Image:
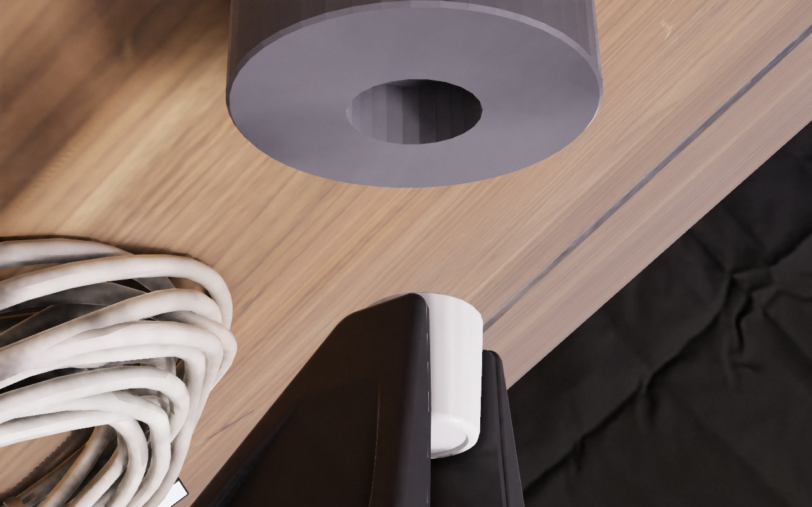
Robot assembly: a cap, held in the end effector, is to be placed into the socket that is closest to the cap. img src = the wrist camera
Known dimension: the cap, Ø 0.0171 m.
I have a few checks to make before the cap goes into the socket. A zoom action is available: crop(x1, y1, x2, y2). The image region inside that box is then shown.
crop(150, 20, 630, 500)
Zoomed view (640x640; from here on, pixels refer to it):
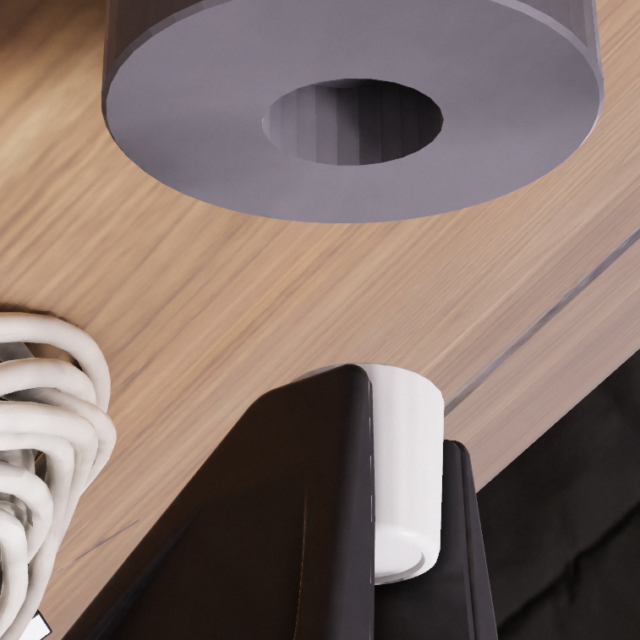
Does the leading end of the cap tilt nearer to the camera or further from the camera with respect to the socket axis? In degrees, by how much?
13° further
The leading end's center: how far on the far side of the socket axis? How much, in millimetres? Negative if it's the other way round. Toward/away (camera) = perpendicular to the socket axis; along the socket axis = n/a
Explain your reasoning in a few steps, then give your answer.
Leading end at (359, 402), socket at (352, 125)
Gap along the axis ≈ 31.0 mm
Pushed straight in, it lands at (353, 131)
Its miss has a component of 6.9 px further from the camera
Scale that way ≈ 4.33 px/mm
Offset = 6.9 / 4.33 = 1.6 mm
Final answer: +1.6
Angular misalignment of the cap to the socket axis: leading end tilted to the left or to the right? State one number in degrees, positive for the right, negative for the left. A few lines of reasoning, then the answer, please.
Leading end at (359, 402)
10 mm back along its center line: (361, 491)
If it were straight, that would be at (361, 498)
The difference has a component of 0.7 px to the left
At about 10.12 px/mm, that's 0.7 / 10.12 = 0.1 mm
Its tail end leans asin(0.1 / 10) = 1° that way, so its leading end points to the right
Final answer: +1
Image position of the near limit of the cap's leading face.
(358, 359)
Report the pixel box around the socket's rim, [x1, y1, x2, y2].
[262, 78, 443, 165]
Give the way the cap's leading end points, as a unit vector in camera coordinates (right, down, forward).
[-0.01, -0.84, 0.54]
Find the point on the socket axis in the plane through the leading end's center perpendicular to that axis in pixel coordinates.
(358, 397)
